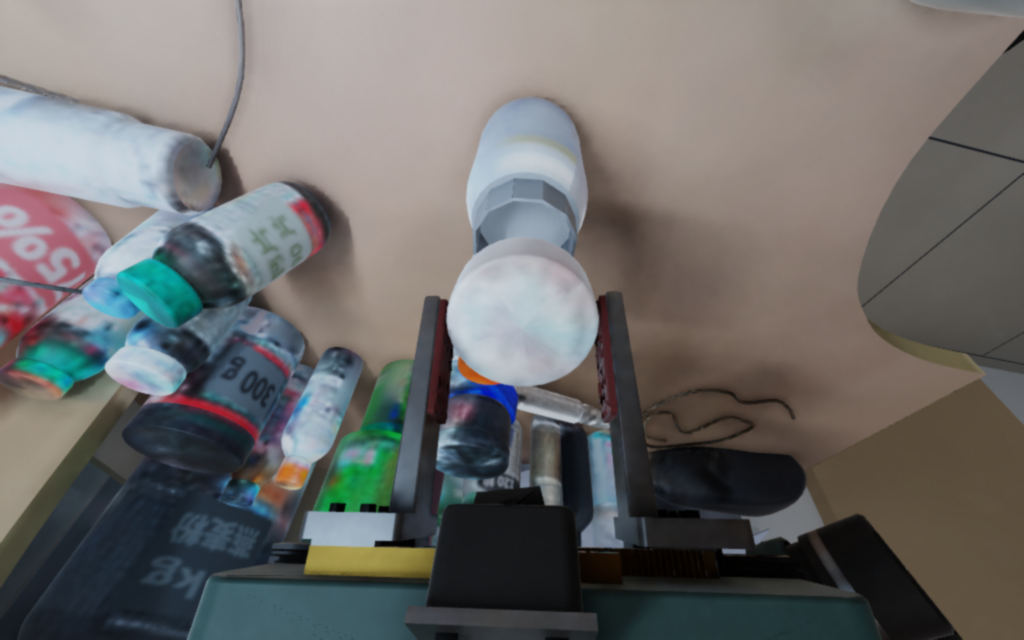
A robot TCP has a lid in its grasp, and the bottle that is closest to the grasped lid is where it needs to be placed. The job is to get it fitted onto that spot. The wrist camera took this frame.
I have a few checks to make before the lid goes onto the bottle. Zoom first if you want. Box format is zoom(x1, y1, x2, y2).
zoom(400, 150, 640, 390)
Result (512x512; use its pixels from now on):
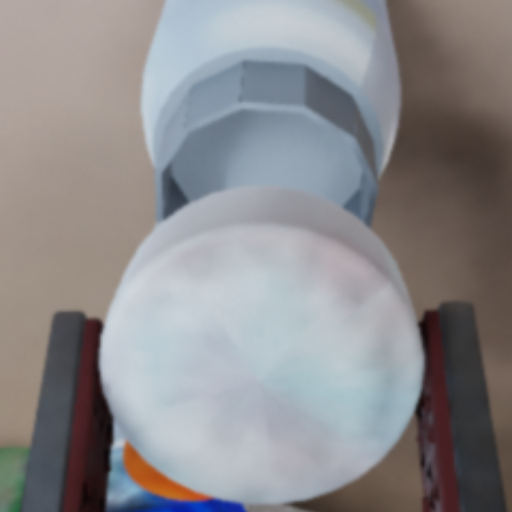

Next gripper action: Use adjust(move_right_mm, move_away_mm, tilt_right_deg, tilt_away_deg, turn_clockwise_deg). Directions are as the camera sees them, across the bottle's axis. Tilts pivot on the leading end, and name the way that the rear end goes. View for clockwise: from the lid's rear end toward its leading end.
adjust(-1.0, -3.2, 0, 17, 0)
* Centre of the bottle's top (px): [264, 204]
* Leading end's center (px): [262, 323]
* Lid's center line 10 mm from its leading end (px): [261, 350]
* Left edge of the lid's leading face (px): [119, 316]
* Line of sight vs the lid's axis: 27 degrees
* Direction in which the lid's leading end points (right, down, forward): [0.05, -0.49, 0.87]
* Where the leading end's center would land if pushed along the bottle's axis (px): [268, 217]
